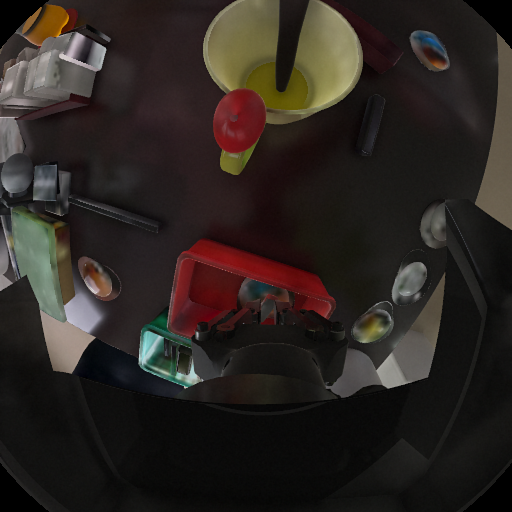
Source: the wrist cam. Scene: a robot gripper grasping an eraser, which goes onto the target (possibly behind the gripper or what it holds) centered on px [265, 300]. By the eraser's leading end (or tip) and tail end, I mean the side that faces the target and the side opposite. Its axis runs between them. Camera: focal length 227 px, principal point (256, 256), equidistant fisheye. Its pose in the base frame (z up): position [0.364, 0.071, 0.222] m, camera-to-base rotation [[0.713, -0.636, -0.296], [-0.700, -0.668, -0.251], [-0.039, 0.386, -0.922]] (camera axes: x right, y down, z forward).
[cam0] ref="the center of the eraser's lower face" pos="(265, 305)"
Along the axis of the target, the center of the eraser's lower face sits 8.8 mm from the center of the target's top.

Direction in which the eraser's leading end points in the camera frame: [0.05, -0.51, 0.86]
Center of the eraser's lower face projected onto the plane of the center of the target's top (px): (265, 301)
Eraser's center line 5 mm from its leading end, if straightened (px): (265, 308)

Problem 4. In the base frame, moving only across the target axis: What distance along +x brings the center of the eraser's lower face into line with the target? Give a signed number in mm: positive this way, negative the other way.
0

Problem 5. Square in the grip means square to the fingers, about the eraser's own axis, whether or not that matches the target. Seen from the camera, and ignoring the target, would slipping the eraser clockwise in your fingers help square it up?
No

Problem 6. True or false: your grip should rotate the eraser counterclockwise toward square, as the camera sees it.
True

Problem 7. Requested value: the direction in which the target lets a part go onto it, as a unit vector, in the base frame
[0.00, 0.00, -1.00]

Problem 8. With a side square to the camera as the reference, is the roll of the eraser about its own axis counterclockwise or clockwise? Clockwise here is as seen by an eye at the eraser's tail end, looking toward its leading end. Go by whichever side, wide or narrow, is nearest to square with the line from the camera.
Clockwise

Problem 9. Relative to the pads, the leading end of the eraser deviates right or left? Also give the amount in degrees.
Hard to tell from this view: probably between 10 deg left and 18 deg right. I'd look again from closer, or from another side.

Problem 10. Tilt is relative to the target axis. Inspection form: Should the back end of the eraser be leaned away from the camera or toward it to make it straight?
The back end should be leaned 8° toward the camera.

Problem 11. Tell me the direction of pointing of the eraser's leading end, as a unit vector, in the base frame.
[0.11, 0.09, -0.99]
